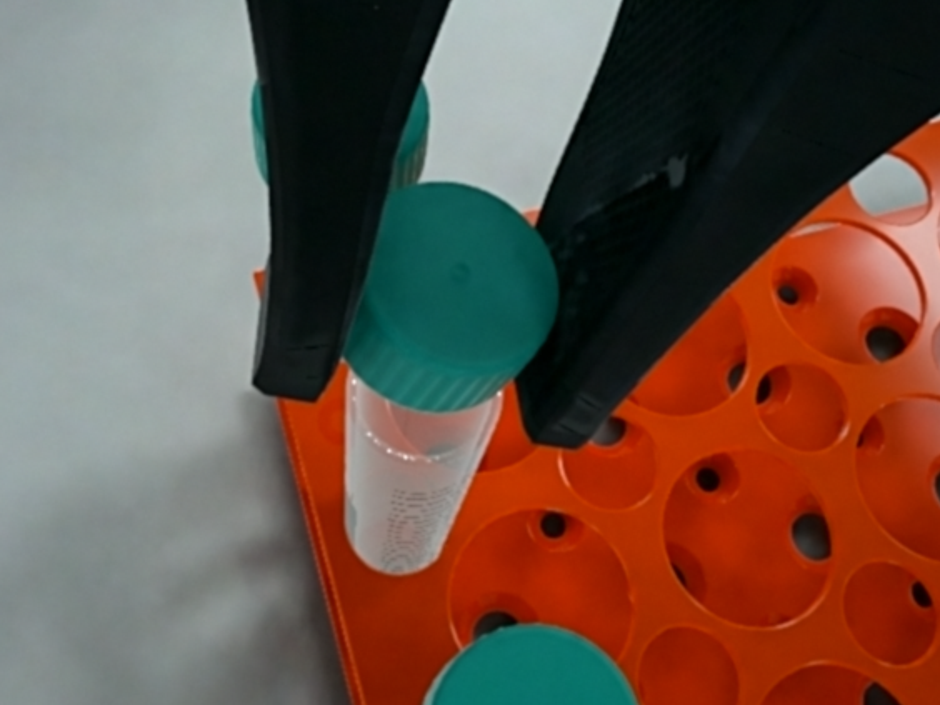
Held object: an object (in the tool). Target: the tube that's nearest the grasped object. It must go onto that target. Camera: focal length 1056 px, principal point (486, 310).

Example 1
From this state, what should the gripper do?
Tilt the object's top 12 degrees to the left and 5 degrees toward the viewer, pivoting on its bottom. Shift the object 1.2 mm to the right and 6.1 mm toward the viewer. Then push it straight on.
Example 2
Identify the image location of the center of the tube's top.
(425, 389)
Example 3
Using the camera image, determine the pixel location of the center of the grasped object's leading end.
(429, 317)
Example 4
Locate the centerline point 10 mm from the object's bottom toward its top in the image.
(458, 274)
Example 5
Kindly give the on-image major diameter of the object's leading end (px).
206 px
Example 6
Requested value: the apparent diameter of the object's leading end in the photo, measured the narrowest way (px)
178 px
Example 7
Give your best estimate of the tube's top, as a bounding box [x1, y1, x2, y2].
[346, 317, 502, 466]
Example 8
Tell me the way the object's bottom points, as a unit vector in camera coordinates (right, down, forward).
[-0.33, 0.41, 0.85]
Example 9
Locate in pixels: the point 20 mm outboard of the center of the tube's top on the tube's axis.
(442, 316)
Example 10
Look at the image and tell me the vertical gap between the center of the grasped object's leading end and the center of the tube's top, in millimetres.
5.2 mm
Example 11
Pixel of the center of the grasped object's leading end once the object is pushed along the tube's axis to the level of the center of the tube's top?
(425, 335)
